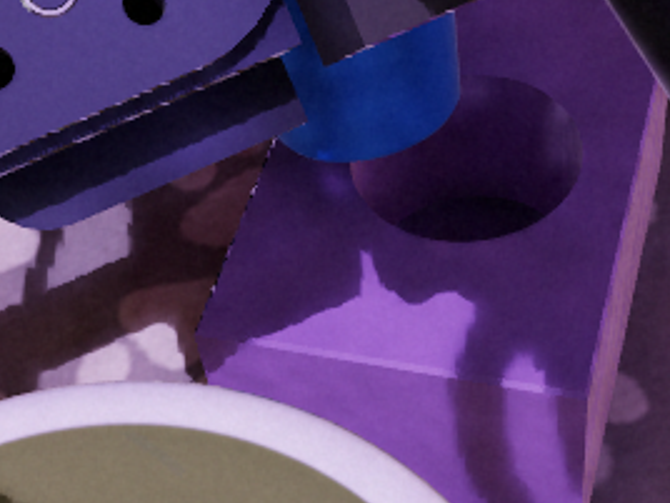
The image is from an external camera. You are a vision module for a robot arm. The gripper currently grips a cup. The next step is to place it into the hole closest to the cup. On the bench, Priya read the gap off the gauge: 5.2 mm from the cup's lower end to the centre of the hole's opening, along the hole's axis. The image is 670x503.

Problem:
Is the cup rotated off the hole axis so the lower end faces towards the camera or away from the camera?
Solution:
Towards
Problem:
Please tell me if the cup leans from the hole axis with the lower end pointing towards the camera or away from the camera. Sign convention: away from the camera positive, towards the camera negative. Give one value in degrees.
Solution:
-15
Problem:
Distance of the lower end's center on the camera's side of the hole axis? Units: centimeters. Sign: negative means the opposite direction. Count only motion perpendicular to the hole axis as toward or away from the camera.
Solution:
-0.5
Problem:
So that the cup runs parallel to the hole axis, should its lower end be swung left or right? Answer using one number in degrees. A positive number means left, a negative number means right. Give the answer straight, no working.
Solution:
5
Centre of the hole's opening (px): (465, 154)
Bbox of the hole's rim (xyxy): [351, 75, 582, 242]
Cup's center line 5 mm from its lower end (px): (361, 84)
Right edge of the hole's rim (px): (582, 141)
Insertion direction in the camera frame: [0.17, 0.59, 0.79]
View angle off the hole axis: 44°
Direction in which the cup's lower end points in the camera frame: [0.25, 0.76, 0.60]
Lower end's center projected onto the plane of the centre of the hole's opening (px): (371, 139)
